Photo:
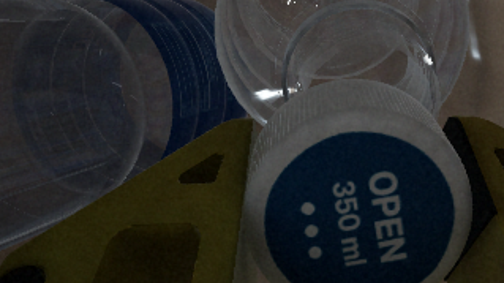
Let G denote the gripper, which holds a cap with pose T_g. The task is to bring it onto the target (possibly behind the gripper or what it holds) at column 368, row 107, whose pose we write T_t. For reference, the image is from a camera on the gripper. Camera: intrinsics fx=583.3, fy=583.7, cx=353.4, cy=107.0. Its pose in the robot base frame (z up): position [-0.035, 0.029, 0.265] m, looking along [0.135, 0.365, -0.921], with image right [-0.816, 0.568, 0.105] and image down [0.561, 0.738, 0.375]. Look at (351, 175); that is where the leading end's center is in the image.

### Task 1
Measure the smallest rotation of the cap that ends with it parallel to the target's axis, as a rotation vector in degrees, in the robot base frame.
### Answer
[-5, 2, 0]

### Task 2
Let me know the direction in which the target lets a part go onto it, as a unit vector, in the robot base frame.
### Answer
[0.00, 0.00, -1.00]

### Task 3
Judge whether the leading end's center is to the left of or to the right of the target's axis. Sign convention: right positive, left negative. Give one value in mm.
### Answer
-5.7

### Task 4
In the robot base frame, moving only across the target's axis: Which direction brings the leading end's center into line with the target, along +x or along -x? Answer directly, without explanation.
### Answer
-x

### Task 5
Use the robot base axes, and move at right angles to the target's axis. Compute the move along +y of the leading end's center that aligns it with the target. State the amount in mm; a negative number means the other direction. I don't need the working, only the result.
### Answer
-1.4

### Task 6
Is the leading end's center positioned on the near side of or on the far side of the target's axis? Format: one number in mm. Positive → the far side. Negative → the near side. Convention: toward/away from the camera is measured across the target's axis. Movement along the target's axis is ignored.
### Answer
3.7

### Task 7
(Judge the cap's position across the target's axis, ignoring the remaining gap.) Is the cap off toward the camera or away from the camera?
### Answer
away from the camera

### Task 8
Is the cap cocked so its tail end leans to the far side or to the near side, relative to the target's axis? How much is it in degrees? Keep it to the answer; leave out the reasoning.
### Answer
near side, 5 deg
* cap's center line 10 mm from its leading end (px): (357, 205)
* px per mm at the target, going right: 5.8
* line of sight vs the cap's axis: 24 deg
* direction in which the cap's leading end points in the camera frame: [-0.09, -0.29, 0.95]

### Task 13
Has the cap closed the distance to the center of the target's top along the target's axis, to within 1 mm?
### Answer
no
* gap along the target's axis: 15.1 mm
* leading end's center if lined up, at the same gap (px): (381, 145)
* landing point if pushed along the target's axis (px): (342, 134)
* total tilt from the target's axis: 5 deg
